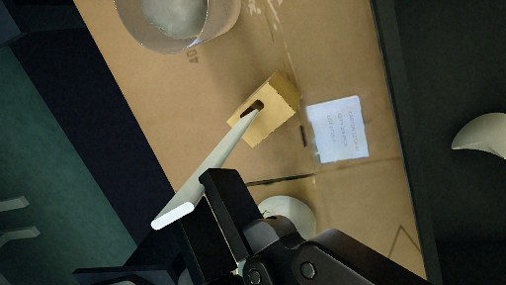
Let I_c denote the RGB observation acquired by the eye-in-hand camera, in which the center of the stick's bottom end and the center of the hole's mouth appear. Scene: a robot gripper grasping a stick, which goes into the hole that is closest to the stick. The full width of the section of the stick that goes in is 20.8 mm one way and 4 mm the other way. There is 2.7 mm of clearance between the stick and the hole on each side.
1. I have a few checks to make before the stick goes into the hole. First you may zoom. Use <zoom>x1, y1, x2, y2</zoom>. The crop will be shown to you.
<zoom>200, 70, 300, 170</zoom>
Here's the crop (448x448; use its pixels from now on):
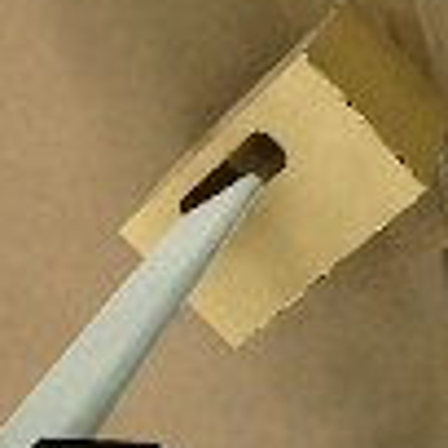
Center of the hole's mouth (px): (232, 183)
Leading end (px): (217, 206)
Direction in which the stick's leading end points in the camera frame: [0.17, -0.33, 0.93]
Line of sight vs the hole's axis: 24°
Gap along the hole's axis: 4.1 mm
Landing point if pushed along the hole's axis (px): (223, 199)

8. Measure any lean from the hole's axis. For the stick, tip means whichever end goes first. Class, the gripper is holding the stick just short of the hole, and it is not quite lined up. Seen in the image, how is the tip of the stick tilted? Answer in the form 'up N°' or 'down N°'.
down 7°

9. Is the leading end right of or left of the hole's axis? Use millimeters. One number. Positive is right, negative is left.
-1.9

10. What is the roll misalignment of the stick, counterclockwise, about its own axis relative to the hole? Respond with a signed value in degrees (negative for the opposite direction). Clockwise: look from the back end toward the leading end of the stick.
-11

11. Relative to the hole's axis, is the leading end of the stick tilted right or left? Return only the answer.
Left

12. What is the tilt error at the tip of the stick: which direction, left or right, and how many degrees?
Left, 4°

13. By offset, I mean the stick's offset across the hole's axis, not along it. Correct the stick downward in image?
No

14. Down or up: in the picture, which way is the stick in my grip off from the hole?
down
